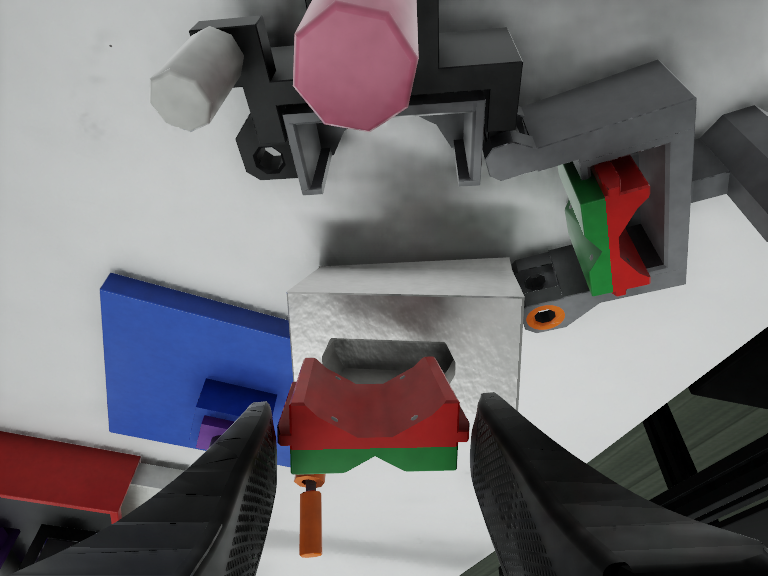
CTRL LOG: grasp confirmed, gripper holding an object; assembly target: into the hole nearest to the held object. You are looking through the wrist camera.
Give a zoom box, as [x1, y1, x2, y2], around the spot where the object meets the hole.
[250, 300, 500, 550]
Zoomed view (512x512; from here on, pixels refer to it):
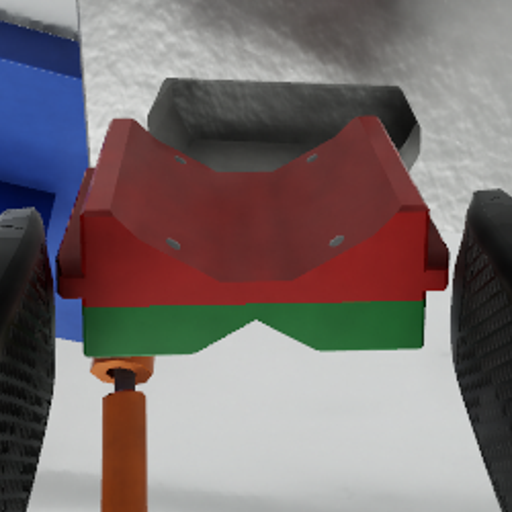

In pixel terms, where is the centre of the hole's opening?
(281, 134)

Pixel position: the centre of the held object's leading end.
(245, 173)

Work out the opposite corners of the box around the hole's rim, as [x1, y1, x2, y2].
[148, 78, 421, 190]

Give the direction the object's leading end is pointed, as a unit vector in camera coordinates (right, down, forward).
[-0.07, -0.17, 0.98]

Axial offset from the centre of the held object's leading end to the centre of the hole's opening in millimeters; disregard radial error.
23.1 mm

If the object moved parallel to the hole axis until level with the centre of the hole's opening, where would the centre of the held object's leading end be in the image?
(269, 116)

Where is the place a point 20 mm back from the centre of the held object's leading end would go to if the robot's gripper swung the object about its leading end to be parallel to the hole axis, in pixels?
(218, 238)

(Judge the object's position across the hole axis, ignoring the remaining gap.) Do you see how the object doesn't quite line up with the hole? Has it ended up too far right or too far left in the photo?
It's ended up too far left.

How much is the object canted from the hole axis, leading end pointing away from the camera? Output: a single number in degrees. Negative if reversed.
+9

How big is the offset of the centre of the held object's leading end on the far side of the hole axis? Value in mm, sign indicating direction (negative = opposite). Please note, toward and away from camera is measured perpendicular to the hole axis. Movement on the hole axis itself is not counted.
-2.4

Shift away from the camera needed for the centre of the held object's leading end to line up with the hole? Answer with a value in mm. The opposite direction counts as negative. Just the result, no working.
+2.4

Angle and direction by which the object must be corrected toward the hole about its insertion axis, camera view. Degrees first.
2° counterclockwise

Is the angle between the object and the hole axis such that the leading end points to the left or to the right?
Left

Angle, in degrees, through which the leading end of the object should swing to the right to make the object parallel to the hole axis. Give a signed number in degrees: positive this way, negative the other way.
+10

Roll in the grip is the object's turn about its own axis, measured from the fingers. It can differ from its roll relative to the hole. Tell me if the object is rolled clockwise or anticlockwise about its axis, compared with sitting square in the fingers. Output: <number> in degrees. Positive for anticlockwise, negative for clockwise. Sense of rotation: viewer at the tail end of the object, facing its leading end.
-1
